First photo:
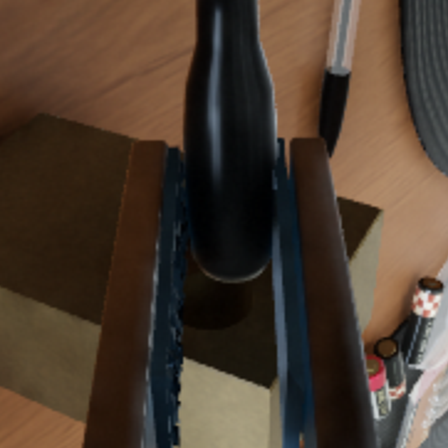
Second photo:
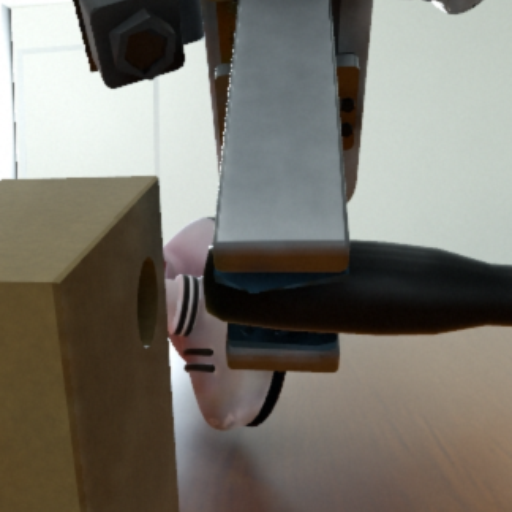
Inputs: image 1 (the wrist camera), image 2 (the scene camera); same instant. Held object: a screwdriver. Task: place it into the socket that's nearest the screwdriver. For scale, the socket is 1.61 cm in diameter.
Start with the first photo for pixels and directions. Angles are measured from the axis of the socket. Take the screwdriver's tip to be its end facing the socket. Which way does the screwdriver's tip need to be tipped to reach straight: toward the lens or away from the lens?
Away from the lens, by 3°.

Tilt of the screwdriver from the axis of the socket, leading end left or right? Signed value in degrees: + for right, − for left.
0

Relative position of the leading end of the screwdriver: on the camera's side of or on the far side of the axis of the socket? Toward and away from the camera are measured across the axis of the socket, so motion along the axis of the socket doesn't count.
camera's side
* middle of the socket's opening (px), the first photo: (210, 299)
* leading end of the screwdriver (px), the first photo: (233, 266)
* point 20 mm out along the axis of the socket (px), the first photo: (208, 216)
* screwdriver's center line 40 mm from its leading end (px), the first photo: (228, 65)
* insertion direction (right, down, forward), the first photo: [0.02, 0.78, 0.63]
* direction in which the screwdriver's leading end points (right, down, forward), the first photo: [0.03, 0.81, 0.59]
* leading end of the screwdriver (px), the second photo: (203, 278)
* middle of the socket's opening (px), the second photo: (148, 302)
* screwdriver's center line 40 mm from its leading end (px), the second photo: (456, 292)
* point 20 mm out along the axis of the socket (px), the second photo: (261, 305)
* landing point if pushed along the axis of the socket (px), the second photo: (146, 277)
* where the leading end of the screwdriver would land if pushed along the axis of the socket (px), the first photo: (233, 307)
